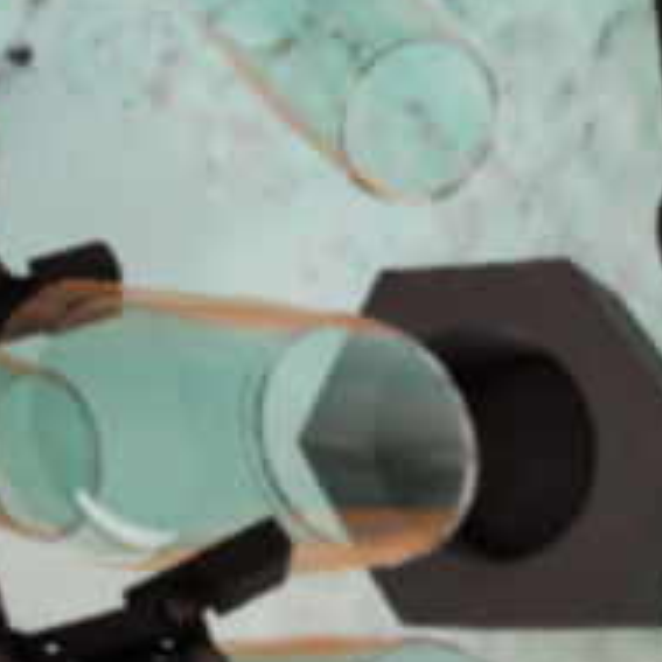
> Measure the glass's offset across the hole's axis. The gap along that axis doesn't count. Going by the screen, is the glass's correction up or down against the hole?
The correction is up on the screen.

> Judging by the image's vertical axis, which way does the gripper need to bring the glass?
Up

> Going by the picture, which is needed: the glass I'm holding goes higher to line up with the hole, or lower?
higher

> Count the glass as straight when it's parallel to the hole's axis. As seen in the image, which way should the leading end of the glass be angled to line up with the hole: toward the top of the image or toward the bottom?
bottom

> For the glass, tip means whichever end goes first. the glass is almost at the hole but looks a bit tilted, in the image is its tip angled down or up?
its tip is angled up.

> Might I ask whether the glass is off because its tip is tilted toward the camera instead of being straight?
No

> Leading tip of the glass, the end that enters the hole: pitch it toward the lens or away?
Toward the lens

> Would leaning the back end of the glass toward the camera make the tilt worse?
Yes

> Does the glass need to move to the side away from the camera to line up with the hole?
No
